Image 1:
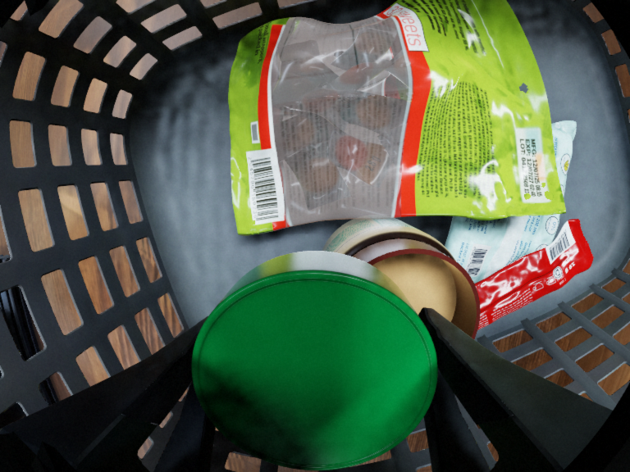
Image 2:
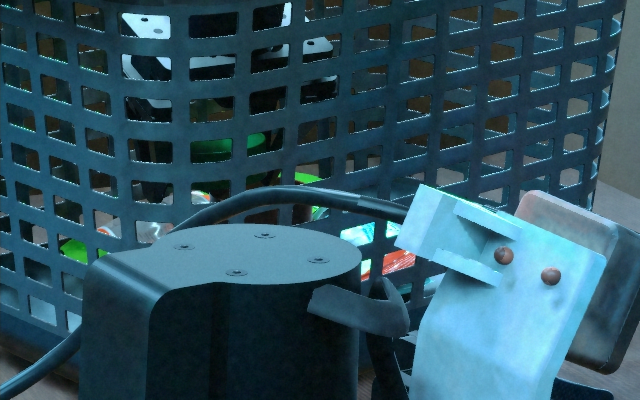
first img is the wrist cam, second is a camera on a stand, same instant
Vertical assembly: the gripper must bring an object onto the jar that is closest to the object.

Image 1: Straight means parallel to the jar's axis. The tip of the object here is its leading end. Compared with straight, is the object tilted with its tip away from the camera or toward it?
It's tilted with its tip away from the camera.
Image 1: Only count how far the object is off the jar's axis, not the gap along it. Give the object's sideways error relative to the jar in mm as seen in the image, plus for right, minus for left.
-31.7 mm
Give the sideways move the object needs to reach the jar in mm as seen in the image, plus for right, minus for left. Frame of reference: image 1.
+31.7 mm
